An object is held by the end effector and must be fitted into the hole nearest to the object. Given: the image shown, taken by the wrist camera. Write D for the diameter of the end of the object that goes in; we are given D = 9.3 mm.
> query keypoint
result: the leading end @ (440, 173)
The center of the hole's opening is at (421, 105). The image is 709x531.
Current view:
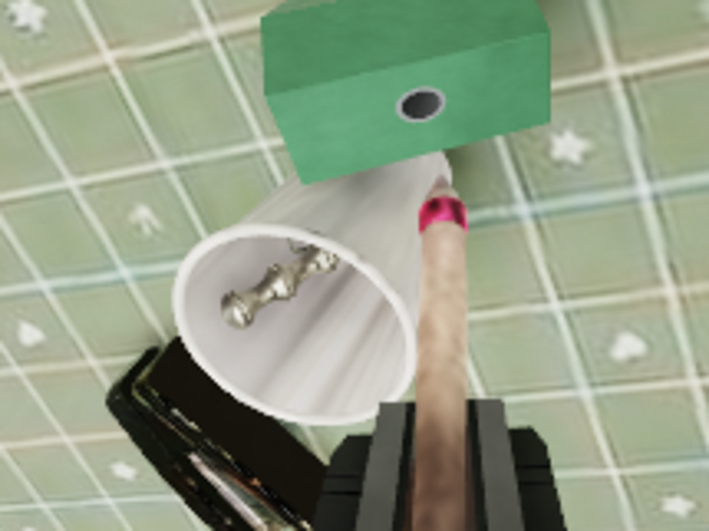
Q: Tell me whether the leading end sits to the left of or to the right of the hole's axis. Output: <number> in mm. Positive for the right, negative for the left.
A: 0.3
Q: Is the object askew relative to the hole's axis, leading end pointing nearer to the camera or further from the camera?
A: further
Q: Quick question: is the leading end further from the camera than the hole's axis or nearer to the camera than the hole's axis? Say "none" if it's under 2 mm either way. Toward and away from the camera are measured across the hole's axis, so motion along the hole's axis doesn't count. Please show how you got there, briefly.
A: Leading end at (440, 173), hole at (421, 105)
Gap along the axis ≈ 11.4 mm
Pushed straight in, it lands at (432, 141)
Its miss has a component of 37.7 px further from the camera
Scale that way ≈ 2.47 px/mm
Offset = 37.7 / 2.47 = 15.3 mm
Answer: further
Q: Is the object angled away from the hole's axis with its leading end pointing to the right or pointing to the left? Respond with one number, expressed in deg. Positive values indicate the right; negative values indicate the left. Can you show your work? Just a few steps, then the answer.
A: Leading end at (440, 173)
50 mm back along its center line: (440, 358)
If it were straight, that would be at (490, 353)
The difference has a component of 49.2 px to the left
At about 4.78 px/mm, that's 49.2 / 4.78 = 10.3 mm
Its rear end leans asin(10.3 / 50) = 12° that way, so its leading end points to the right
Answer: 12
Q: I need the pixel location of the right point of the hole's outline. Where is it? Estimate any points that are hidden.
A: (440, 99)
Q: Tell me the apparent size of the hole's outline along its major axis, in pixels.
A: 41
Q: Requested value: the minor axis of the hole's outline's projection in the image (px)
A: 27
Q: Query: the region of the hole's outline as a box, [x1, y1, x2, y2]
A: [401, 90, 441, 119]
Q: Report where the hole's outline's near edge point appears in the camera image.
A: (417, 91)
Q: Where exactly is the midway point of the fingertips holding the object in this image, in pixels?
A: (440, 472)
